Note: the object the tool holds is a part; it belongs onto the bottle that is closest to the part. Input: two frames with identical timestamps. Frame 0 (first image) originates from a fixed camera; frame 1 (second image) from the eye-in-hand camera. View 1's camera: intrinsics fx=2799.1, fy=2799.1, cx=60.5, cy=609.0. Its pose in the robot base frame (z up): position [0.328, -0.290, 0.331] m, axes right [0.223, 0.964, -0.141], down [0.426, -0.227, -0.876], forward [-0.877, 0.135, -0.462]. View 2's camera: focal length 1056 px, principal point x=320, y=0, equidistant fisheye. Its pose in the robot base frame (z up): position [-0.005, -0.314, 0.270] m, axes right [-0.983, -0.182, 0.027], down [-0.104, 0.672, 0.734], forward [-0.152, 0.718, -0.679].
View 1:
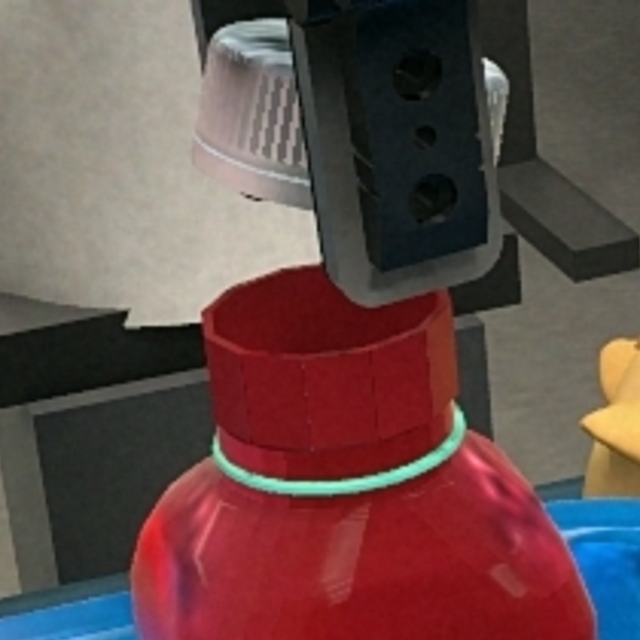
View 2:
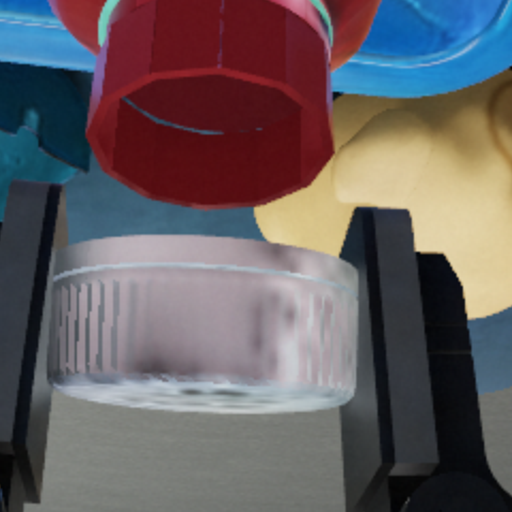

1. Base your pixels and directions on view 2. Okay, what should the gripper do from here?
Swing the part's tail end 16° nearer to the camera, pivoting on its leading end. Shift the part 4 mm nearer to the camera. Then guide it straight on.
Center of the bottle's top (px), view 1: x=324, y=307
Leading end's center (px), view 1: x=340, y=177
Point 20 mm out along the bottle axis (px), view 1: x=309, y=167
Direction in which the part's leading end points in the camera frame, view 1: [-0.12, 0.91, 0.40]
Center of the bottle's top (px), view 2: x=210, y=145
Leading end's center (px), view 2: x=204, y=273
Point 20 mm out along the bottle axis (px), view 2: x=205, y=274
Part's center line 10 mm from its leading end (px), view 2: x=201, y=348
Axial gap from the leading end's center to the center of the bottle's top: 18 mm
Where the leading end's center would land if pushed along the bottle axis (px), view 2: x=209, y=161
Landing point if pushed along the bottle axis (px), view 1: x=352, y=300
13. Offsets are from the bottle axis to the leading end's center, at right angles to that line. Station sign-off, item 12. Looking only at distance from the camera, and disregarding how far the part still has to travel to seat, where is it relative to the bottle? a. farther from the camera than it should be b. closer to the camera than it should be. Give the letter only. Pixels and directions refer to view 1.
a
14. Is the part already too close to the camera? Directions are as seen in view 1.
No
